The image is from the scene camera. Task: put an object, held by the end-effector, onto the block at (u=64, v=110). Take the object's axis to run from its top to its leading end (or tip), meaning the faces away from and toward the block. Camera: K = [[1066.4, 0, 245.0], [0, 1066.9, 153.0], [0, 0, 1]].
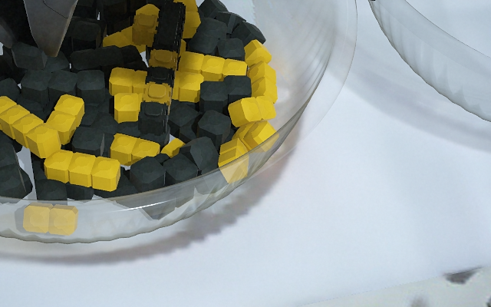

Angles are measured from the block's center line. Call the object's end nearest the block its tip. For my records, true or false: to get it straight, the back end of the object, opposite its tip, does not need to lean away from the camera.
False

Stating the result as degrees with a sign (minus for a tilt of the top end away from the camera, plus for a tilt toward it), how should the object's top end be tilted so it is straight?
-9.1°
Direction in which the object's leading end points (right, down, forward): [-0.05, 0.51, 0.86]

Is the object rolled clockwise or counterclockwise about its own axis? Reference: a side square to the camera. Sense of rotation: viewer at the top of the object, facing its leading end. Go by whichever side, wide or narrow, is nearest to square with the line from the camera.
Clockwise
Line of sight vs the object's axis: 37.5°
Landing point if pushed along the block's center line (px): (45, 106)
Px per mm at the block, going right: 3.4
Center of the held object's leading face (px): (39, 36)
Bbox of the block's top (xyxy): [45, 92, 83, 129]

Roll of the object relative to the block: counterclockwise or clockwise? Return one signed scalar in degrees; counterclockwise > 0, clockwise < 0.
6.2

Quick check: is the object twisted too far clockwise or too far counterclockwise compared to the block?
counterclockwise

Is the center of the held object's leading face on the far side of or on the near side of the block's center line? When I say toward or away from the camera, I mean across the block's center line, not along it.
Far side

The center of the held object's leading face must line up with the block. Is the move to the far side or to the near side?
Near side

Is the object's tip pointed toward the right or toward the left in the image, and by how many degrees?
Toward the right, 3.6°

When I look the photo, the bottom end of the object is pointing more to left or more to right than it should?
right
